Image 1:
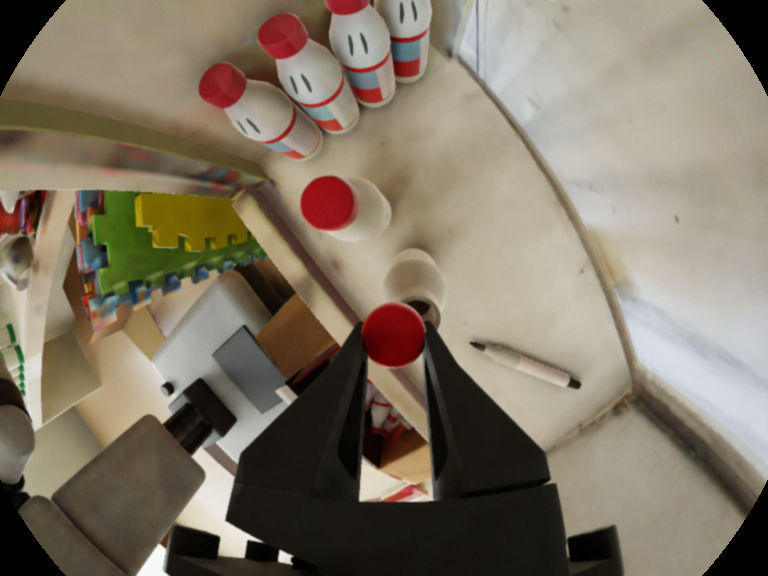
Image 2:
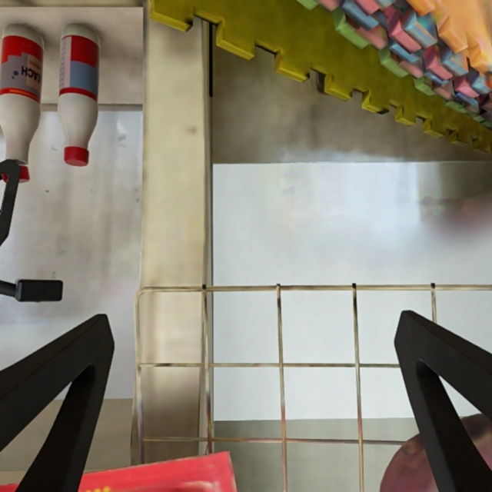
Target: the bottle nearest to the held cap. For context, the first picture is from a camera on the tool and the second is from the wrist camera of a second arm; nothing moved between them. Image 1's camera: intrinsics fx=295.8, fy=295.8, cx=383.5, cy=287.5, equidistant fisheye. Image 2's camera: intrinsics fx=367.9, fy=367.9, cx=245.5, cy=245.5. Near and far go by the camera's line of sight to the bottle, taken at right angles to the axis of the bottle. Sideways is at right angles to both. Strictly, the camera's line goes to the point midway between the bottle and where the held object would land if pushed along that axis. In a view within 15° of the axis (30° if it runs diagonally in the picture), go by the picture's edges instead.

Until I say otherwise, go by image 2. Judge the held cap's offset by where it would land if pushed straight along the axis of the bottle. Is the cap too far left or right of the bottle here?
left

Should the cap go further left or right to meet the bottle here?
right

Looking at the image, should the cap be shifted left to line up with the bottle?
No

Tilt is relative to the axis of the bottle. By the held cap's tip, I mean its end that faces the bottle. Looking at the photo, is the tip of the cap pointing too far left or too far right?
It's pointing too far left.

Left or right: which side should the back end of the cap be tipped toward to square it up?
Left

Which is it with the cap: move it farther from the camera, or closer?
Move it farther from the camera, 9.7 mm.

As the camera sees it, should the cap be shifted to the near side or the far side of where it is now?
the far side
